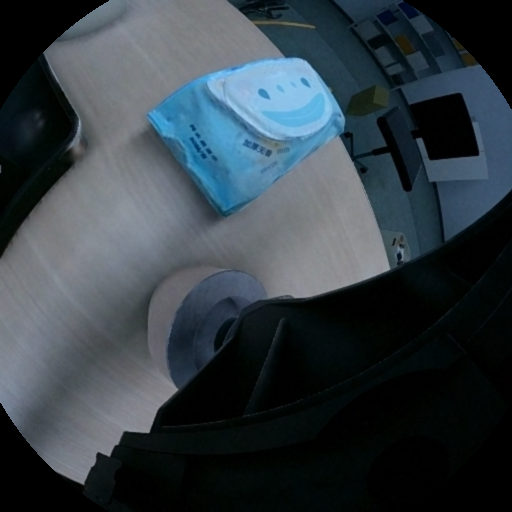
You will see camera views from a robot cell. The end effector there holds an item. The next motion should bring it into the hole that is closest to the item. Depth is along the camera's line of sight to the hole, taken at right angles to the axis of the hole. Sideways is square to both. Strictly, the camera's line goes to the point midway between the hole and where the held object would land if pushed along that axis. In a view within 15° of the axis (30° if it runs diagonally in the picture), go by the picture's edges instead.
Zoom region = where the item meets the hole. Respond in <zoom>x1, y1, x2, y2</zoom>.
<zoom>120, 240, 280, 400</zoom>
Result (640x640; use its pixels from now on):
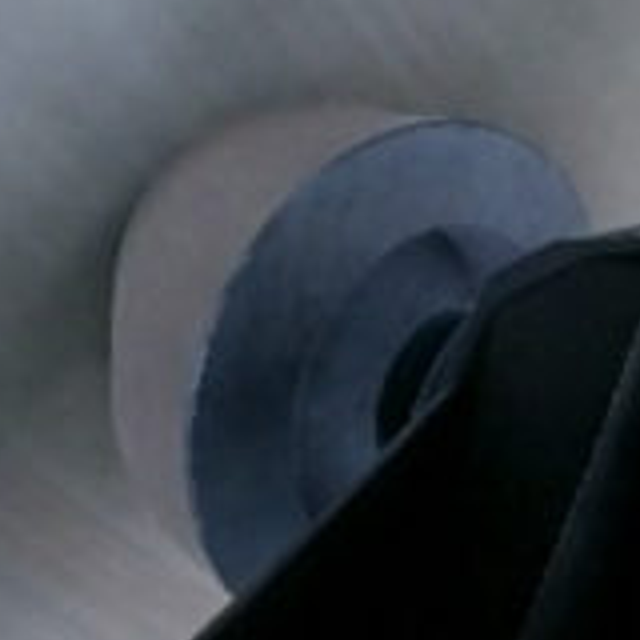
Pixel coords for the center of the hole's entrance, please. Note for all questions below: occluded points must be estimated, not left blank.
(445, 404)
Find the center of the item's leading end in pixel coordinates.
(448, 399)
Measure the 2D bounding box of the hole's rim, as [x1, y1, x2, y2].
[290, 224, 559, 569]
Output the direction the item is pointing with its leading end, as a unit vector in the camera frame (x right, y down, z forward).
[-0.82, -0.08, 0.57]
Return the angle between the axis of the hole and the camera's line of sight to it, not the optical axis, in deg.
49 deg
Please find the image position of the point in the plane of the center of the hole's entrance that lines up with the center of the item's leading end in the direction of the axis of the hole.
(428, 391)
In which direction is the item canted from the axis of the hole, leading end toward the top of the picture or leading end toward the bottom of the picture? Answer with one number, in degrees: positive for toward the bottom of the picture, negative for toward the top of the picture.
-1
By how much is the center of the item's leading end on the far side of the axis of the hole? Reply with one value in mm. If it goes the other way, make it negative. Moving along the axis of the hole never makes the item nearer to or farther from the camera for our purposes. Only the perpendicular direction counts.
-5.3
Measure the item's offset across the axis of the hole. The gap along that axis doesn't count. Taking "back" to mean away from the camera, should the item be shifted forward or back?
back
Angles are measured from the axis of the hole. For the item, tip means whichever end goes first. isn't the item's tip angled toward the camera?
yes
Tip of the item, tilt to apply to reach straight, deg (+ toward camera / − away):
-6°
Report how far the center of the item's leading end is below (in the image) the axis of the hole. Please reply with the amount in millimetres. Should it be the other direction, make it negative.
-0.9
